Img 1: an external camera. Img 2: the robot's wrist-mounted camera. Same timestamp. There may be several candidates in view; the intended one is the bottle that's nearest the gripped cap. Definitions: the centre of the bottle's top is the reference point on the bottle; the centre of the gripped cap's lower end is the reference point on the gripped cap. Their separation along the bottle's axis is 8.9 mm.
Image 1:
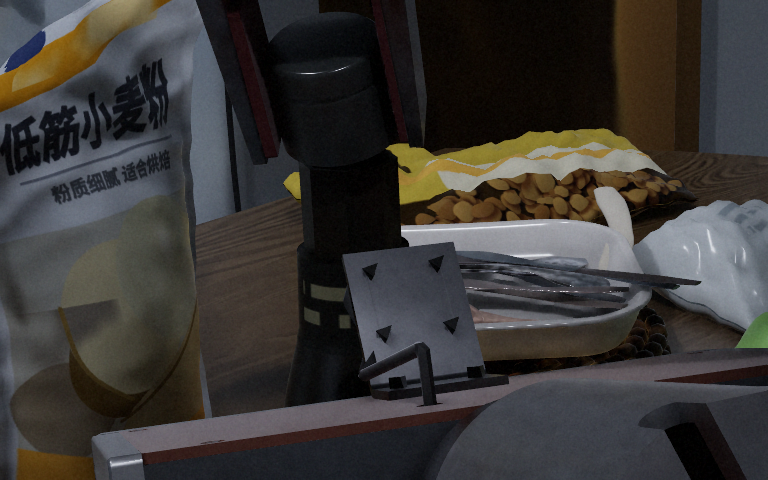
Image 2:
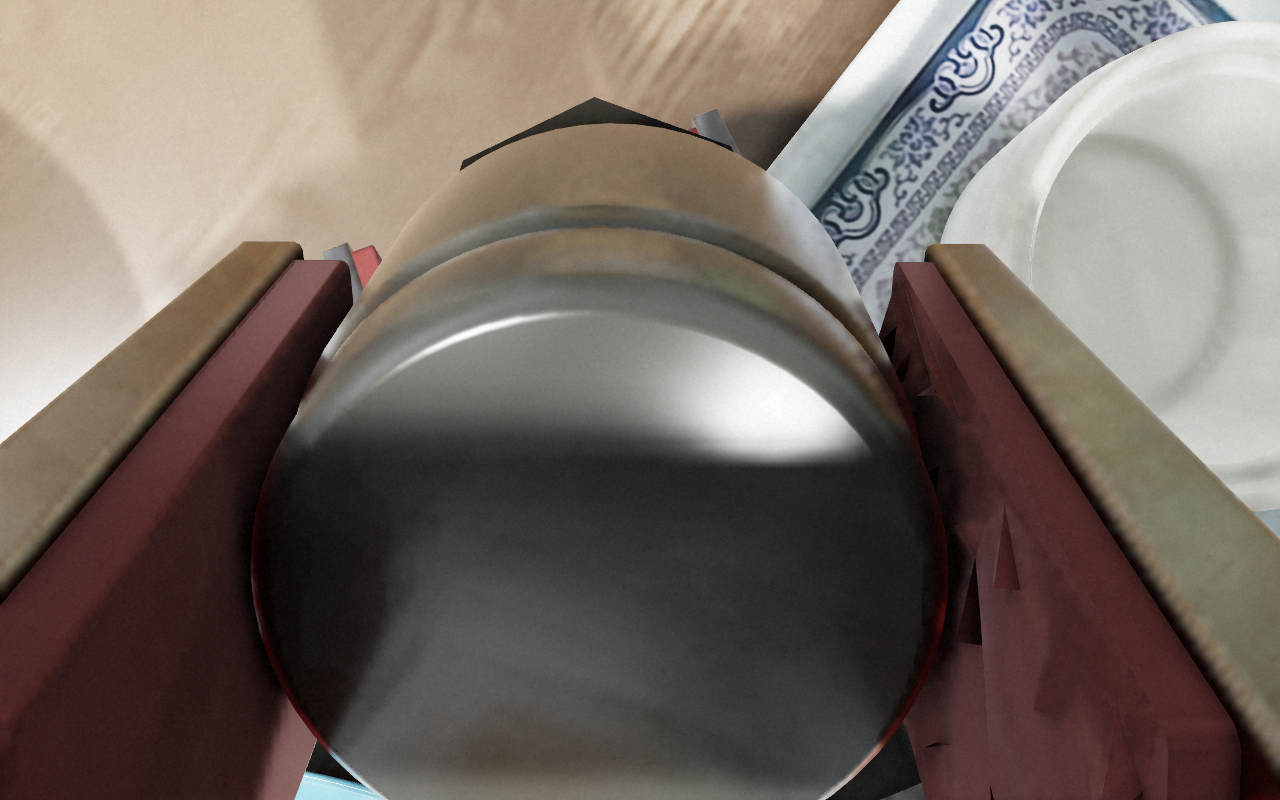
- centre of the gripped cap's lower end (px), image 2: (615, 375)
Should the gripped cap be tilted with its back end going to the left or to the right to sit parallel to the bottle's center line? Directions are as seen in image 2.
right
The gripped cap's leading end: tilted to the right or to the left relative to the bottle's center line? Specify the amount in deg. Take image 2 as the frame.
right, 5.2°
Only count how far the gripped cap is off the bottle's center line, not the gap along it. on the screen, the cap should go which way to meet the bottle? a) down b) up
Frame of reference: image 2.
b
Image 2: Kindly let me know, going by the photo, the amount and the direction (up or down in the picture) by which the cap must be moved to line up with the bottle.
Up, 5.8 mm
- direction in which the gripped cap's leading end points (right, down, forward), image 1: [0.17, 0.78, 0.61]
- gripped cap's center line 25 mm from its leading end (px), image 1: (323, 47)
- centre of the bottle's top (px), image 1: (348, 158)
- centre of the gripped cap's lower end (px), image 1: (342, 130)
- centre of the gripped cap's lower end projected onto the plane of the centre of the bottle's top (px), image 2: (606, 371)
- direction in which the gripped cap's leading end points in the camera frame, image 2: [0.01, -0.40, 0.92]
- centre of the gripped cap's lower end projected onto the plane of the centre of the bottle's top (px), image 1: (344, 164)
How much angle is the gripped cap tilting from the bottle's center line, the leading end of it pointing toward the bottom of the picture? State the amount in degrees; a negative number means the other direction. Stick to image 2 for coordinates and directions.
-20.6
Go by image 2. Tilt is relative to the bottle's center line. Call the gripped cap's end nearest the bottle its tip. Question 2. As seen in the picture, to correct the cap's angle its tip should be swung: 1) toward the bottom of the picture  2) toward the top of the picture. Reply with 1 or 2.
1
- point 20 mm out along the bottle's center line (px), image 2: (630, 273)
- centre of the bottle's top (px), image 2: (607, 286)
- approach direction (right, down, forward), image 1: [0.05, 0.95, 0.31]
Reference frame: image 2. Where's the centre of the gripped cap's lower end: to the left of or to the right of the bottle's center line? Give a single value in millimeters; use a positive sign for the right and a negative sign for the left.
-0.1
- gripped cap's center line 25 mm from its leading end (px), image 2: (599, 594)
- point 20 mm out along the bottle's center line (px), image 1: (343, 83)
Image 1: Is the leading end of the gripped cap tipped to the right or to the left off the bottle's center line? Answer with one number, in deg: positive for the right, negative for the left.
8.1
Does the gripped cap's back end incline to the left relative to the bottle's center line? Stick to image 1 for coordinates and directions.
yes
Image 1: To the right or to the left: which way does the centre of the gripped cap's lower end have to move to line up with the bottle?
right
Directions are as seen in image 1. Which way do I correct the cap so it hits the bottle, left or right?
right
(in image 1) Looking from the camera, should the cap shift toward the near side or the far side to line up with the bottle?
Far side
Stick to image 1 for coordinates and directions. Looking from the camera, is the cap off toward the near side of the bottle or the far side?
Near side
